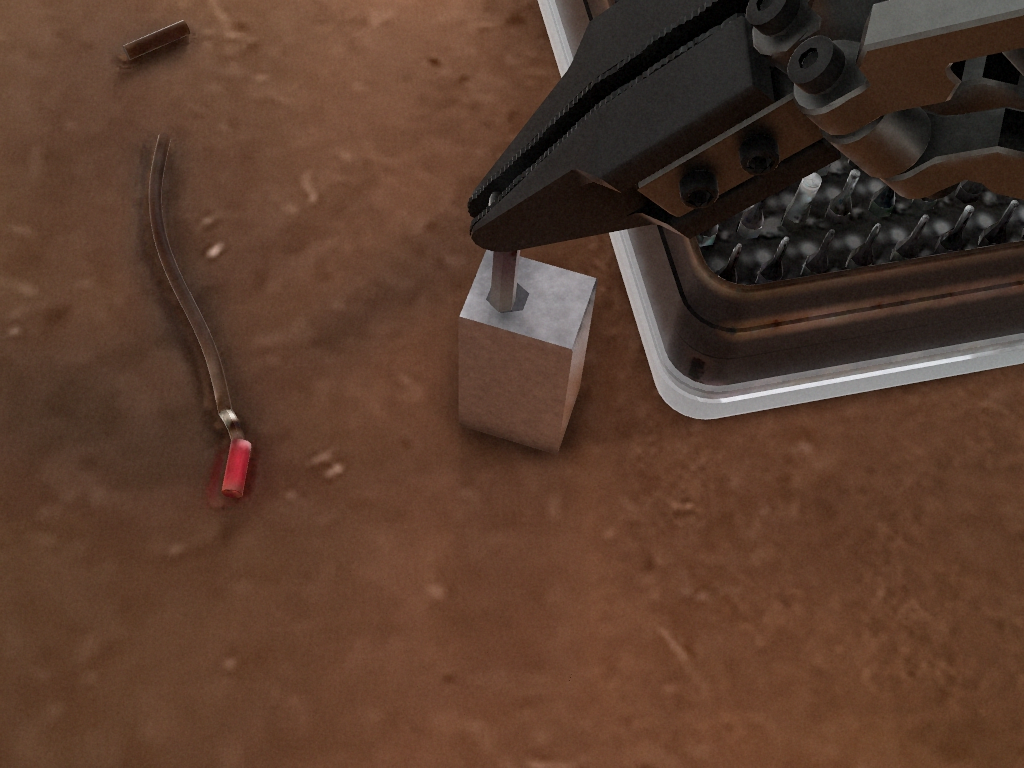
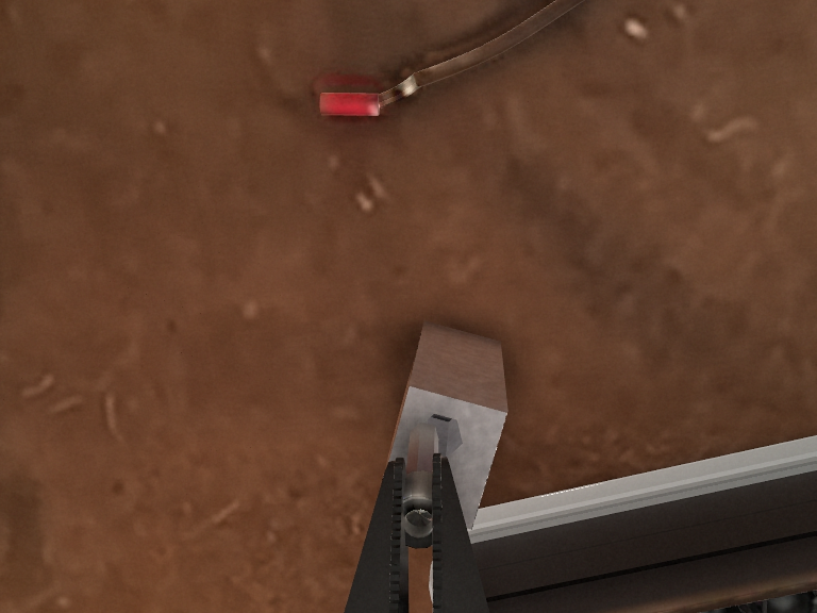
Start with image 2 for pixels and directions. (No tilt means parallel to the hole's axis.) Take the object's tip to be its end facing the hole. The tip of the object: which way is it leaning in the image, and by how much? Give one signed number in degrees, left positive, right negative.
2°
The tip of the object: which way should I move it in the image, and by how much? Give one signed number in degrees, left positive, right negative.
-2°
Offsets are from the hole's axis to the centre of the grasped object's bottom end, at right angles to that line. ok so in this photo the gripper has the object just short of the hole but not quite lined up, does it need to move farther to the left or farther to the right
farther to the right
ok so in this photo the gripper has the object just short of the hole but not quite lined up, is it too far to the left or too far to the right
too far to the left
